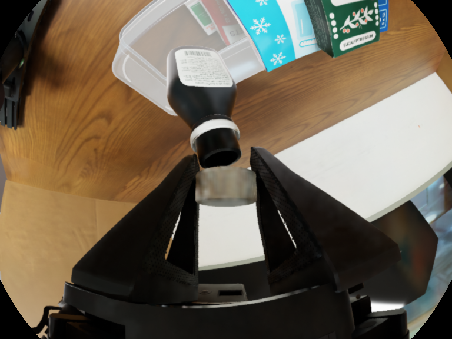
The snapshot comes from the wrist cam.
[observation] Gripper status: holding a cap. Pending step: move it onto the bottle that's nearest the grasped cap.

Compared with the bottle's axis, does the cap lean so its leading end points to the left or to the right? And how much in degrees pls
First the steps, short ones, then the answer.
Leading end at [225, 176]
10 mm back along its center line: [226, 195]
If it were straight, that would be at [231, 194]
The difference has a component of 5.0 px to the left
At about 2.03 px/mm, that's 5.0 / 2.03 = 2.5 mm
Its rear end leans asin(2.5 / 10) = 14° that way, so its leading end points to the right
=> right, 14°

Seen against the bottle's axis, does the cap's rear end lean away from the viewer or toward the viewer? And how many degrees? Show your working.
If it were straight, the cap would be seen about 70° from end-on
It's seen about 73° from end-on
Its rear end leans 73 - 70 = 3° away from the viewer, so its leading end points toward the viewer
=> away, 3°

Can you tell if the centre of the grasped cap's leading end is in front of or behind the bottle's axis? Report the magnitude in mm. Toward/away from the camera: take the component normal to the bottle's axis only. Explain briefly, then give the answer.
Leading end at [225, 176], bottle at [221, 160]
Gap along the axis ≈ 11.9 mm
Pushed straight on, it lands at [220, 156]
Its miss has a component of 3.9 px toward the viewer
Scale that way ≈ 0.82 px/mm
Offset = 3.9 / 0.82 = 4.8 mm
=> in front, 4.8 mm

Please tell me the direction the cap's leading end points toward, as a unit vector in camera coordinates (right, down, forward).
[-0.01, -0.94, 0.34]
